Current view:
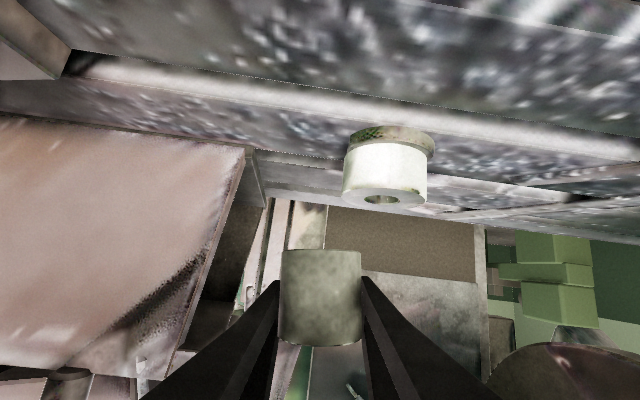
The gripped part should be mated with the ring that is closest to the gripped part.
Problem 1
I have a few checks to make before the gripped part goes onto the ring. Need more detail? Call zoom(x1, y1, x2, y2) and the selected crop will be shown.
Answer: zoom(110, 60, 450, 400)
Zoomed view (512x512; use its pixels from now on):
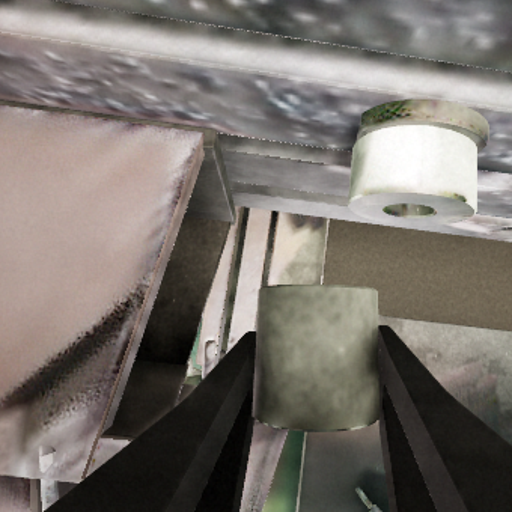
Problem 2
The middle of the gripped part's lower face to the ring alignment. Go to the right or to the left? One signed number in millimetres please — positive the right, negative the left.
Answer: 26
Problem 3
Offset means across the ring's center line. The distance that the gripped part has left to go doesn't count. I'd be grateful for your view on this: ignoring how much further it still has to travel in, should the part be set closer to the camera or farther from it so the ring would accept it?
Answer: farther
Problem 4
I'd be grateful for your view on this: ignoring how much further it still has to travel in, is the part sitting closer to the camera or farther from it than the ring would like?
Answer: closer
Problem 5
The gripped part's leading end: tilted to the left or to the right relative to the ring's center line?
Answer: left
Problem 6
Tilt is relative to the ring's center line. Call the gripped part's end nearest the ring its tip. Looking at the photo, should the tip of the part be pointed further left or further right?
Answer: It should be pointed further right.
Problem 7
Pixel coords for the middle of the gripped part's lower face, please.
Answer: [317, 288]
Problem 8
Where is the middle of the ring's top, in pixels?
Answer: [409, 211]
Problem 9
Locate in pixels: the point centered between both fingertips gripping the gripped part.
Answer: [317, 345]
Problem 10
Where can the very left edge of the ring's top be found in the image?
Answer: [346, 206]
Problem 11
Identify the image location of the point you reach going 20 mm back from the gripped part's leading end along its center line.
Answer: [316, 363]
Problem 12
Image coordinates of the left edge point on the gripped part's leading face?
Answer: [260, 288]
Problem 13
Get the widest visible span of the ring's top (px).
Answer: 129
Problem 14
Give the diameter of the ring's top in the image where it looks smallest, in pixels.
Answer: 34
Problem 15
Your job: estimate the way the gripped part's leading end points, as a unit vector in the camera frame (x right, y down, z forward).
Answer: [0.02, -0.96, 0.26]
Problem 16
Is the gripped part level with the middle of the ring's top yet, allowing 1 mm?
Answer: no
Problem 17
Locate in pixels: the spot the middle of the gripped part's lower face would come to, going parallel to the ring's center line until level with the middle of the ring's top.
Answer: [328, 195]
